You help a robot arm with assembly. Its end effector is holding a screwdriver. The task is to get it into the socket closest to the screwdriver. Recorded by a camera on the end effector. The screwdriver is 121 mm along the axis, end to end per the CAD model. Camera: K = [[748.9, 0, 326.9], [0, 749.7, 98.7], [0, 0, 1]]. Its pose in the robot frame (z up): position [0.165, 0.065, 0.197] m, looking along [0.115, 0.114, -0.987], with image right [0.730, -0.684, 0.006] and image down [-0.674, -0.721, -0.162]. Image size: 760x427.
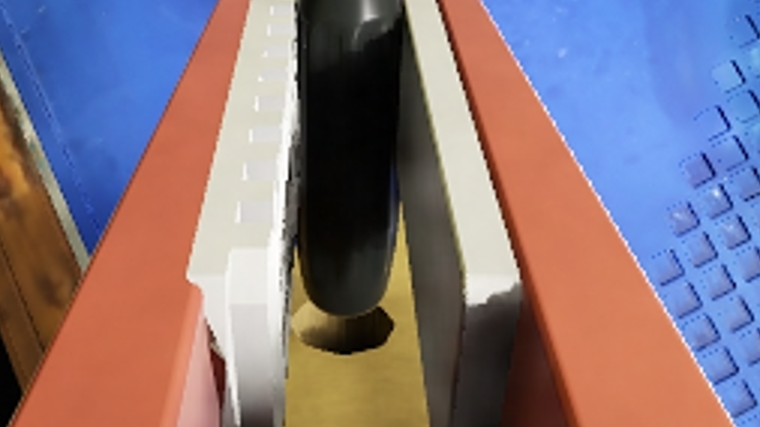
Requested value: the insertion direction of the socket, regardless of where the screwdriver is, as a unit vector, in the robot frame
[-0.63, -0.65, -0.43]
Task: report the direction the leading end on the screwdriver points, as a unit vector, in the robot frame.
[-0.53, -0.57, -0.63]
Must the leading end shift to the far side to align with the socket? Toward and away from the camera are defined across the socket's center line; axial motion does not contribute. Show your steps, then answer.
Leading end at (345, 295), socket at (342, 323)
Gap along the axis ≈ 5.4 mm
Pushed straight in, it lands at (343, 335)
Its miss has a component of 12.1 px to the near side
Scale that way ≈ 4.68 px/mm
Offset = 12.1 / 4.68 = 2.6 mm
=> yes
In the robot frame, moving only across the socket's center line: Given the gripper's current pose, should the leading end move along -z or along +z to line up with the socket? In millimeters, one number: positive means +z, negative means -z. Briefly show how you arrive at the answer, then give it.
Move right ≈ -0.2 mm, along [0.70, -0.71, 0.03]
Move to the far side ≈ 2.6 mm, along [0.32, 0.28, -0.90]
z: -0.2 × 0.03 + 2.6 × -0.9 = -2.3 mm
=> -2.3
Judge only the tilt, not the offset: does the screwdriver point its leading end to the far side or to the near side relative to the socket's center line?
far side
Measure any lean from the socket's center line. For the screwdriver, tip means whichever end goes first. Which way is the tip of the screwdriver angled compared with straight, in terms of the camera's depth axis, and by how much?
Away from the camera, 14°
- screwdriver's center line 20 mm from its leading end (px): (347, 154)
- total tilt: 14°
